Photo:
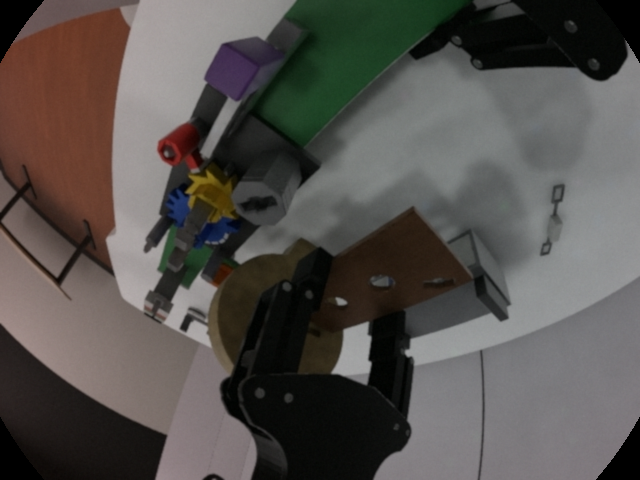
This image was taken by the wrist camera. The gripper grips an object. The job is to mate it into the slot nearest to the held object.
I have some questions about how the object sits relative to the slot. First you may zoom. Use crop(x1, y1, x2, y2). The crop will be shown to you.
crop(160, 100, 510, 450)
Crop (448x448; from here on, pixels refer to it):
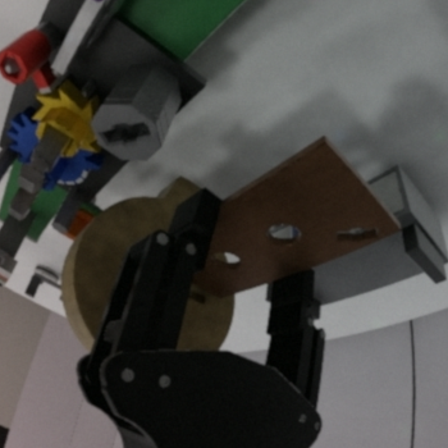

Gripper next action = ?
Roll the object 4° counterclockwise, as seen from its rear end. Shift the object 8 mm closer to the camera. Then slide it straight in.

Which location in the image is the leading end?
(183, 275)

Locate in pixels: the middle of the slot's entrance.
(166, 282)

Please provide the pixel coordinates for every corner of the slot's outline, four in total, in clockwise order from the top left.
(123, 256), (206, 296), (204, 305), (120, 265)

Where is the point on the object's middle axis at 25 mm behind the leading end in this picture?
(215, 262)

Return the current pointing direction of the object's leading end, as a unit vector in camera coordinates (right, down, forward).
[-0.62, 0.45, 0.64]

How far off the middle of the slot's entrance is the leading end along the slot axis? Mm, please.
7 mm

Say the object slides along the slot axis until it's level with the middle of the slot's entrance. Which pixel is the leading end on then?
(176, 278)

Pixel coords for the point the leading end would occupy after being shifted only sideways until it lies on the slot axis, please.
(173, 280)

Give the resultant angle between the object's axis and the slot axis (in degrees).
2
